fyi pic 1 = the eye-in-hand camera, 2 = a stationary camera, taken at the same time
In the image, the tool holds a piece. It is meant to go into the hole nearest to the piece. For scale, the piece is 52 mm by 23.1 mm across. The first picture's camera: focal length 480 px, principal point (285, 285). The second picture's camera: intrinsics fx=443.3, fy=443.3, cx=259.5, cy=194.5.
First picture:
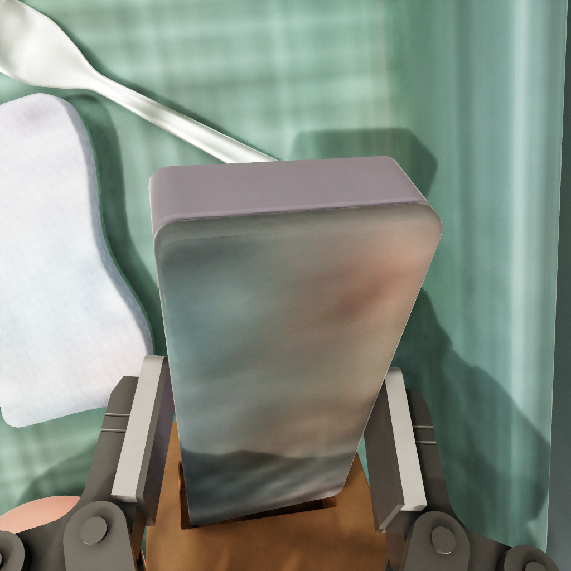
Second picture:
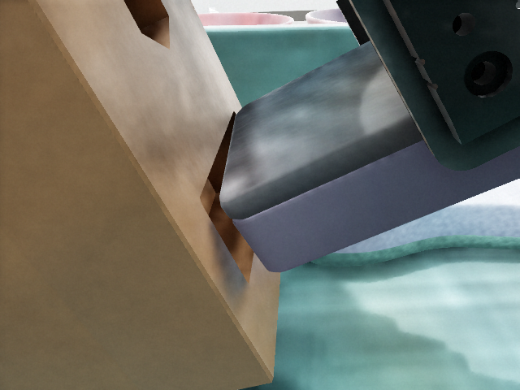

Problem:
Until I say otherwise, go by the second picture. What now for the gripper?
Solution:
Swing the piece's rear end 5 degrees down in the image, pivoting on its leading end. Twist it 3 degrees clockwise, as seen from its rear end. Shift the piece 2 mm away from the camera. Then push it straight in.
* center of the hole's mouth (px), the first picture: (256, 483)
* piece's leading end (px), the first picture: (261, 479)
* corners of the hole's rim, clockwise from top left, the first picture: (178, 460), (320, 443), (338, 506), (179, 530)
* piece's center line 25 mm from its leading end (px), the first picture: (265, 444)
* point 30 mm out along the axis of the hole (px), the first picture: (261, 433)
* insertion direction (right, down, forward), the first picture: [-0.10, 0.78, 0.61]
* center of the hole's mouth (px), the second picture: (240, 184)
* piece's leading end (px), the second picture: (248, 183)
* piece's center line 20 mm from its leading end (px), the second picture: (315, 152)
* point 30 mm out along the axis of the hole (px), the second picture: (346, 147)
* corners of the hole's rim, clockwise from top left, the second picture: (234, 109), (266, 175), (248, 285), (198, 199)
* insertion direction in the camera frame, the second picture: [-0.91, 0.31, 0.28]
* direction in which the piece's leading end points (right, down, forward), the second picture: [-0.87, 0.39, 0.29]
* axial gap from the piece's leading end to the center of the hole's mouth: 3 mm
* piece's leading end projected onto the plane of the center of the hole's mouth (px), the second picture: (239, 186)
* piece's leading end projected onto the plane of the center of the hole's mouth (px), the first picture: (261, 483)
